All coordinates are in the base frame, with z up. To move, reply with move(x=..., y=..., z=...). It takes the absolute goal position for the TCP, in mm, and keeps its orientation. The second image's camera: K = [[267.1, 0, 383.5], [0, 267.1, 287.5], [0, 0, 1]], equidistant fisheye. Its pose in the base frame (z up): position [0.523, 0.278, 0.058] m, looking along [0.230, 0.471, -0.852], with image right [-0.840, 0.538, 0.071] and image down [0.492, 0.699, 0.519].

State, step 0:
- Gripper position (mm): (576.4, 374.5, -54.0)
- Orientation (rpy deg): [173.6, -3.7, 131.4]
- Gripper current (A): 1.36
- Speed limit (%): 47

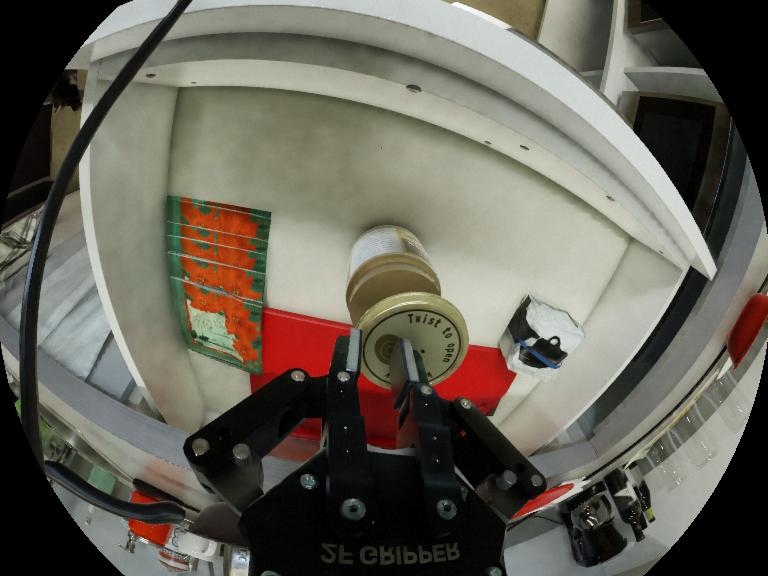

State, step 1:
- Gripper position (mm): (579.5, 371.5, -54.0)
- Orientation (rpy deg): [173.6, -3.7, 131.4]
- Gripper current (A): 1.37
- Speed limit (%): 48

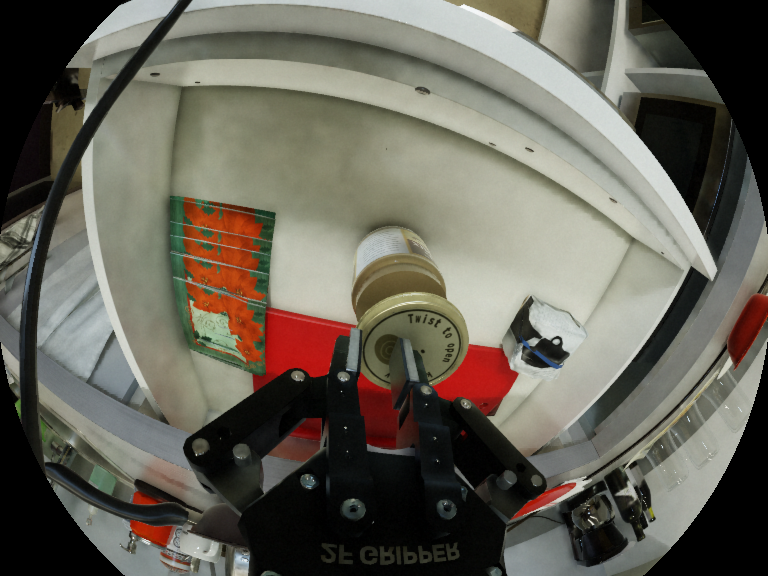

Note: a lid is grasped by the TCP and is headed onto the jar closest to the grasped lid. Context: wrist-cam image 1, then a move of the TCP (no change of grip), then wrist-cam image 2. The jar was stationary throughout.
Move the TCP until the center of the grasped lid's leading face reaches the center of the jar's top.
move(x=579.5, y=368.5, z=-84.1)

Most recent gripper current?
1.37 A
